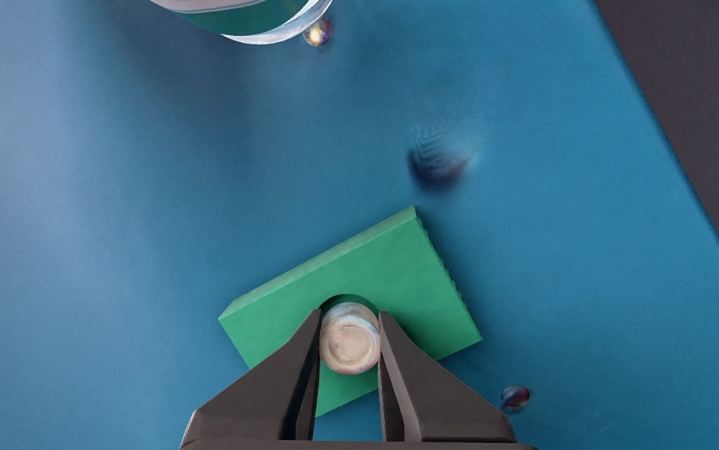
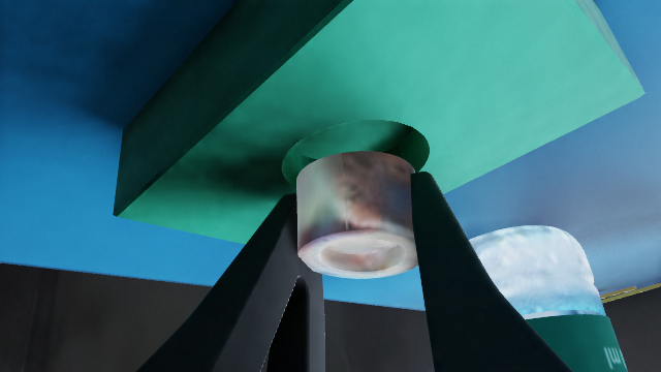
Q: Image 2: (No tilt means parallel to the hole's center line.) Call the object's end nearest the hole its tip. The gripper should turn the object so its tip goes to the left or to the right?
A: So the tip goes to the left.
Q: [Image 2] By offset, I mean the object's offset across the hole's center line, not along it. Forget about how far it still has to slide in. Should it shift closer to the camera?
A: Yes
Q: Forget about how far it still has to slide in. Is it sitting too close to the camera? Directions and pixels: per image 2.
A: No
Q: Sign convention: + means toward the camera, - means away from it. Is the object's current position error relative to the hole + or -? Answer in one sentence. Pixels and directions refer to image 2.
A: The error is -.
